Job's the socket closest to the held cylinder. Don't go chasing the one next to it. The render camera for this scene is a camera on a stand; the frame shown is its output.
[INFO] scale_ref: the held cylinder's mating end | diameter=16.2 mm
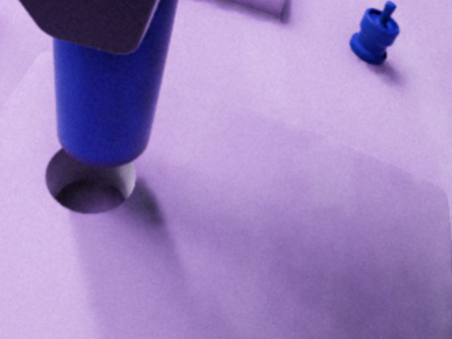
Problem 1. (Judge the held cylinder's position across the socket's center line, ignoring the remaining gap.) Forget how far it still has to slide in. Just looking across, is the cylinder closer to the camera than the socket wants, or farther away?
farther away

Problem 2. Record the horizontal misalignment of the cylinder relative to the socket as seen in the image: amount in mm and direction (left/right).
2.1 mm right

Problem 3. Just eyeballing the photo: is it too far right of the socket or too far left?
It's too far right.

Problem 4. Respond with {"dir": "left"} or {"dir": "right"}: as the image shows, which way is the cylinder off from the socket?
{"dir": "right"}
